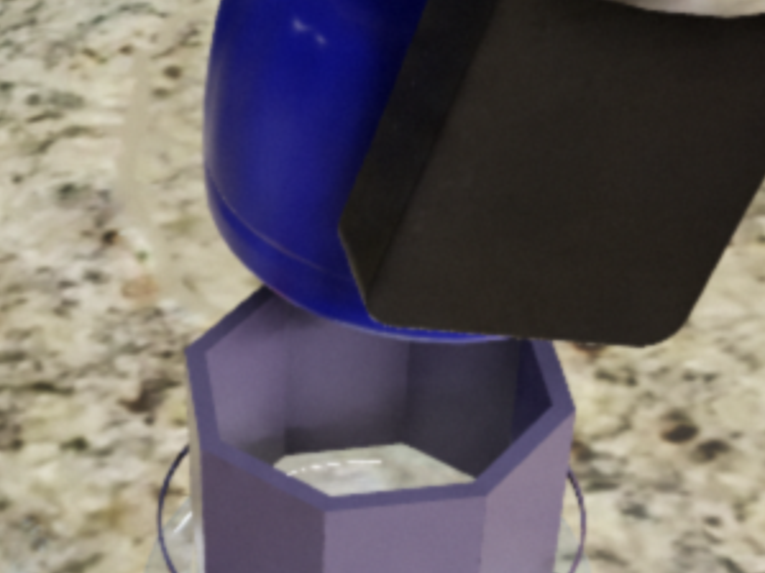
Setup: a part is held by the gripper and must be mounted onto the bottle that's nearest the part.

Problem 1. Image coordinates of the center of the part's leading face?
(425, 205)
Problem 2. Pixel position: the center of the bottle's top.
(373, 378)
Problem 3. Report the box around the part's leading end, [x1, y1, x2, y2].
[204, 77, 654, 351]
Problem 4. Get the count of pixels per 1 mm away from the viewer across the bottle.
9.7
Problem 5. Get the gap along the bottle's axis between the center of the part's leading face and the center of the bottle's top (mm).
4.6
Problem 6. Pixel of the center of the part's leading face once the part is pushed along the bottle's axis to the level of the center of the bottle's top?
(422, 257)
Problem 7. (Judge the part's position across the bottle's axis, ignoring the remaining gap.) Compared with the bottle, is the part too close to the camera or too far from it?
Too far
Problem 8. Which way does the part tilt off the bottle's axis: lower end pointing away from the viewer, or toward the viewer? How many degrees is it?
1° away
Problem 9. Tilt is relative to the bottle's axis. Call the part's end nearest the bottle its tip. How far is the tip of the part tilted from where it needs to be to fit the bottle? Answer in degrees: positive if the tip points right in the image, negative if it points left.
-5°
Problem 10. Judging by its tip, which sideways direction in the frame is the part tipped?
Left
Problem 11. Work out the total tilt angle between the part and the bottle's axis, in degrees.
5
